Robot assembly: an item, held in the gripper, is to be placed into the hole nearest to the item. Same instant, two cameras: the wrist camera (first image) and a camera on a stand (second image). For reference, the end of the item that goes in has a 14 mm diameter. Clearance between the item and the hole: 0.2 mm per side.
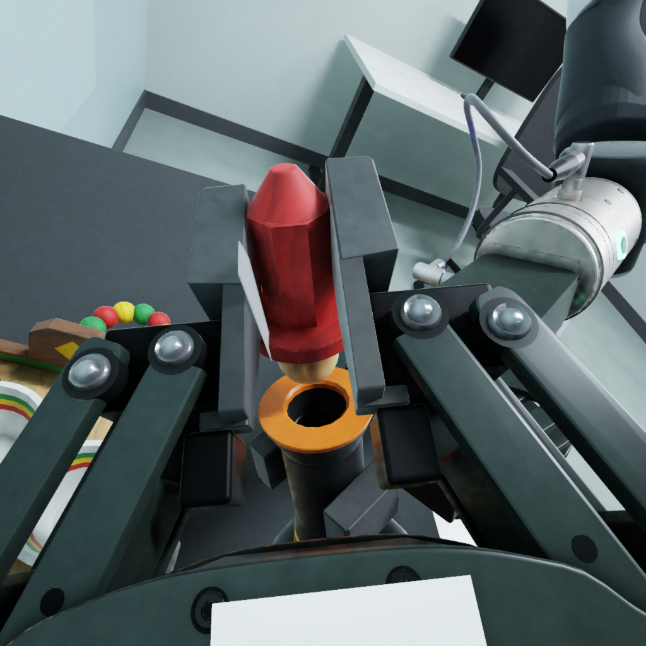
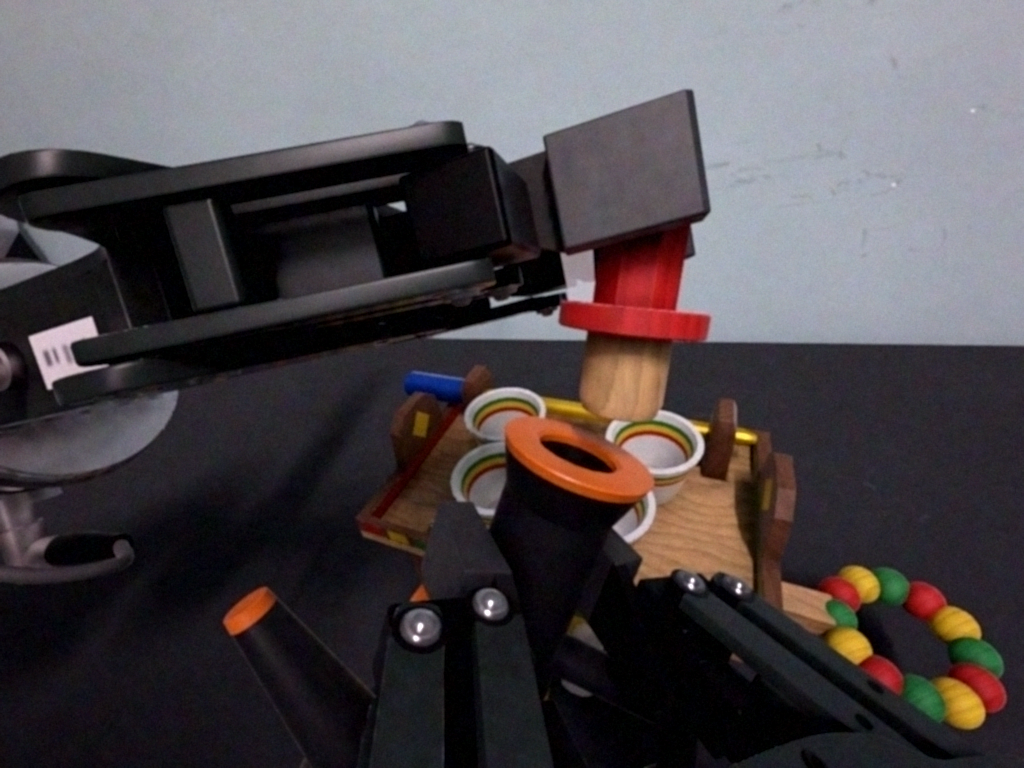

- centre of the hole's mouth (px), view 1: [316, 401]
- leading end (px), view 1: [308, 362]
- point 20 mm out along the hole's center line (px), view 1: [305, 331]
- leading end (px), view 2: [618, 411]
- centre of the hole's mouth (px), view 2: [578, 449]
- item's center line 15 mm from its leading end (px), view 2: [630, 325]
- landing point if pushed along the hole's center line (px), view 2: [599, 457]
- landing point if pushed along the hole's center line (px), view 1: [313, 391]

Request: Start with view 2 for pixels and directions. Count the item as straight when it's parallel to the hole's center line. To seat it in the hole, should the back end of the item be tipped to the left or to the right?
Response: right

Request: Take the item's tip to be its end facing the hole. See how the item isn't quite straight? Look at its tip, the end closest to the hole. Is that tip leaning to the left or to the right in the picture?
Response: Right

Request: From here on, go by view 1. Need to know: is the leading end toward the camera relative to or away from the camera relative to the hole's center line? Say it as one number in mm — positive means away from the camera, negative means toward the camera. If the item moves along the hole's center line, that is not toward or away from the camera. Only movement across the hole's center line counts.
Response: 3.8

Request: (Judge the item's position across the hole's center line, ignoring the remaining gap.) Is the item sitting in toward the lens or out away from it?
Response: out
